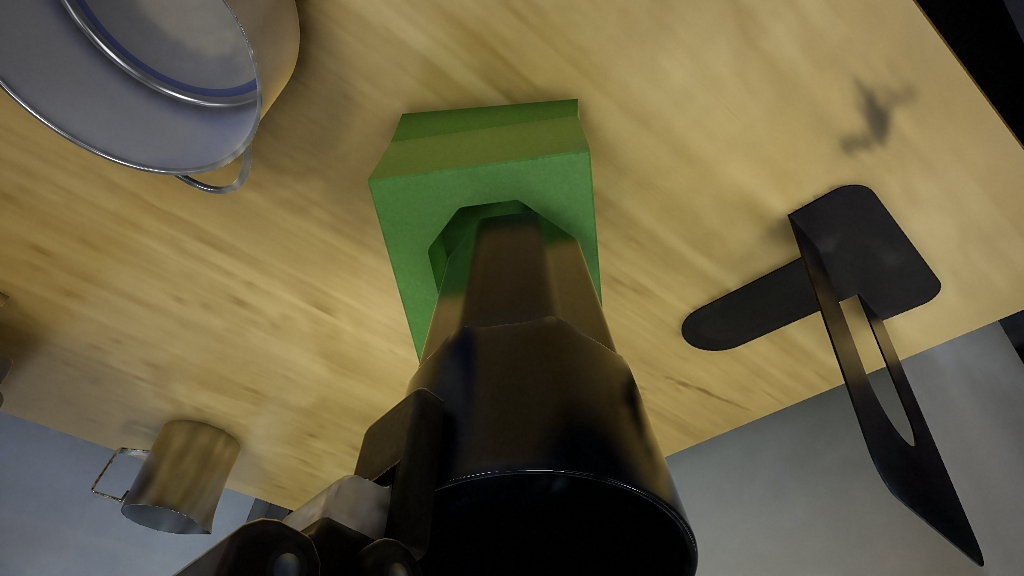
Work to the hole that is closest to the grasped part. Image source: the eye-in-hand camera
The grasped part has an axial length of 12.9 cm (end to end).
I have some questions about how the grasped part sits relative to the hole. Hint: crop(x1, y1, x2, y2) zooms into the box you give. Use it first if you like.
crop(230, 20, 780, 570)
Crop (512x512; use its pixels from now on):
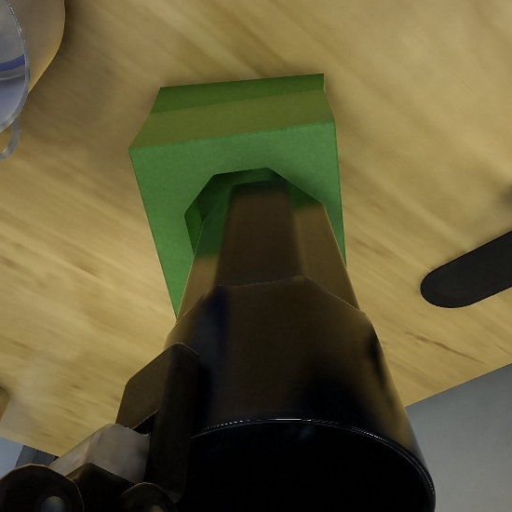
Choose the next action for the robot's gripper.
Swing the grasped part's back end 4° toward the viewer, pivoting on its leading end. Move the grasped part 7.1 mm to the left and 6.6 mm away from the viewer. Then push it straight in.
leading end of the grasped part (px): (266,232)
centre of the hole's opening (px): (251,229)
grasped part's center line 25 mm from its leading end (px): (267,265)
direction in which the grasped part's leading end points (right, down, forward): [-0.01, -0.57, 0.82]
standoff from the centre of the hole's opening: 14.7 mm
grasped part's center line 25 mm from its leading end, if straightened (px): (267,262)
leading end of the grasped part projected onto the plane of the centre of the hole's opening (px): (266,216)
